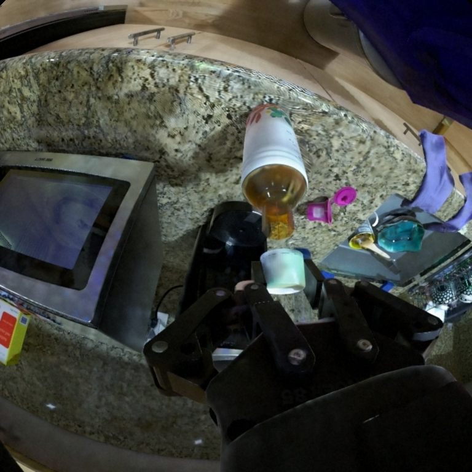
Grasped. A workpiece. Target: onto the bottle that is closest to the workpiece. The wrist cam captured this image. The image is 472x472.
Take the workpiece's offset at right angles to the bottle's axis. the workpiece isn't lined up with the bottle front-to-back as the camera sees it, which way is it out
forward, toward the camera
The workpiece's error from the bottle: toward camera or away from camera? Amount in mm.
Toward camera, 3.8 mm.
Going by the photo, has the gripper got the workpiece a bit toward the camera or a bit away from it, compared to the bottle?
A bit toward the camera, 3.8 mm.
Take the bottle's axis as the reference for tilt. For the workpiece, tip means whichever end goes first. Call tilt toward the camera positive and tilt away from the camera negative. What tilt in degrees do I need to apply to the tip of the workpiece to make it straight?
-8°
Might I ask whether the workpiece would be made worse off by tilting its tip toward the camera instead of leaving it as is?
Yes
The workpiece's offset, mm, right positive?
1.5 mm
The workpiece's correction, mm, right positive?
-1.5 mm
